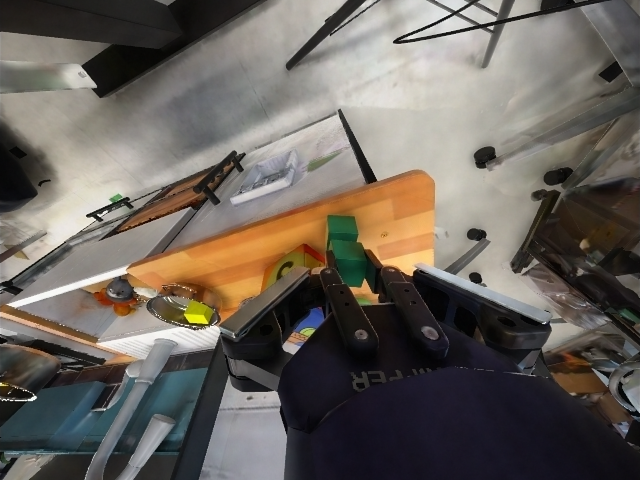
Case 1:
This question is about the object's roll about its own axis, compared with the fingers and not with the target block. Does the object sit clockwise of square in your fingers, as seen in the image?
Yes
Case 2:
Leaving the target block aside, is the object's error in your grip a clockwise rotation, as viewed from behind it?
Yes
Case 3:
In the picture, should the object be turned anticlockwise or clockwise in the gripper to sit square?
anticlockwise
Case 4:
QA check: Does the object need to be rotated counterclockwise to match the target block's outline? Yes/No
Yes
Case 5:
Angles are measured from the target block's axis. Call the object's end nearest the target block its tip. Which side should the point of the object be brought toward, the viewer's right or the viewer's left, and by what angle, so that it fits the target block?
The viewer's right, 5.9°
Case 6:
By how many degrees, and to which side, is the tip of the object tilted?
5.9° to the left
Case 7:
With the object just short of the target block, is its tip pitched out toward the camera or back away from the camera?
Back away from the camera
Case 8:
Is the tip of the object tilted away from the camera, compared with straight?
Yes
